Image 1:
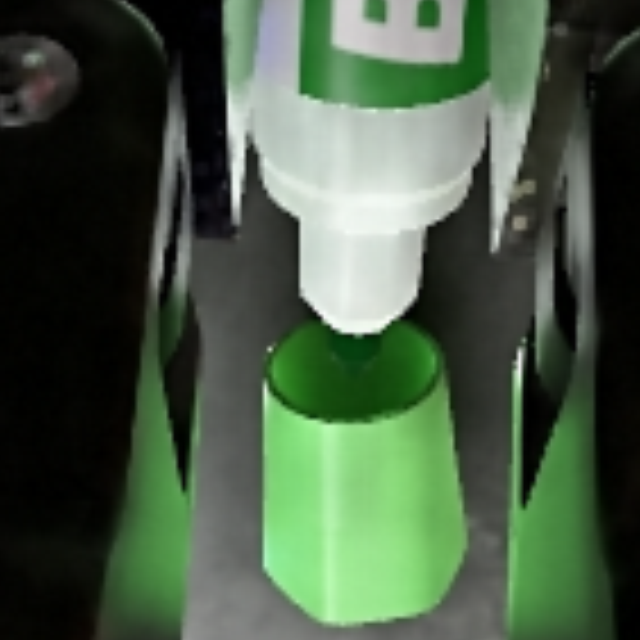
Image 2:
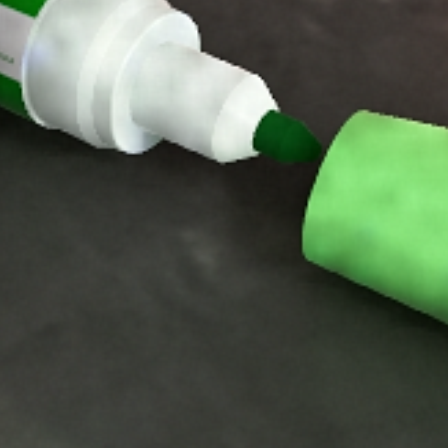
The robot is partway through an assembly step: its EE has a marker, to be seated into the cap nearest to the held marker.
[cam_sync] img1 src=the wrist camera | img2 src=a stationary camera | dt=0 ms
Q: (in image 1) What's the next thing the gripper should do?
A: Swing the marker's back end 6° to the left, pivoting on its leading end. Move the marker 3.5 mm further from the camera. Then slide it straight in.
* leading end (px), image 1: (353, 371)
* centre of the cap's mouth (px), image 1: (353, 365)
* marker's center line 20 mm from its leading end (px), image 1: (366, 165)
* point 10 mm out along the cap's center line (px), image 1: (347, 269)
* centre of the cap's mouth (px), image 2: (337, 186)
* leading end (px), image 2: (318, 153)
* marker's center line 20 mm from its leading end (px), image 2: (150, 82)
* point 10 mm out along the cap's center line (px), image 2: (244, 155)
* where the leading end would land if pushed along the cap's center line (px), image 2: (339, 160)
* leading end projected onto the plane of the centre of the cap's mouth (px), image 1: (354, 391)
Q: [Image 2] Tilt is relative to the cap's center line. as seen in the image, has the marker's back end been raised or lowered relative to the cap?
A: it's been raised.
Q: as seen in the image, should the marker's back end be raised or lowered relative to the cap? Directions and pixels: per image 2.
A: it should be lowered.
